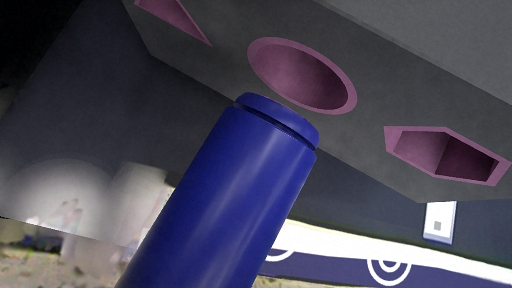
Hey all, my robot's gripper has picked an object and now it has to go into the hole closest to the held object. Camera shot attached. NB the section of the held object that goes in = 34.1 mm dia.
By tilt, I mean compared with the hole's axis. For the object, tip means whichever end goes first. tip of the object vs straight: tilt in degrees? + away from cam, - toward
-8.0°
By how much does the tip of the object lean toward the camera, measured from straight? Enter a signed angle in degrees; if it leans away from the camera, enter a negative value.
8.0°
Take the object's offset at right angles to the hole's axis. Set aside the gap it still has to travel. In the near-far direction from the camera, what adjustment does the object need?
Move it farther from the camera.
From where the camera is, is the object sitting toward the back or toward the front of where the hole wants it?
front
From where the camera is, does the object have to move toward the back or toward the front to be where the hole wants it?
back
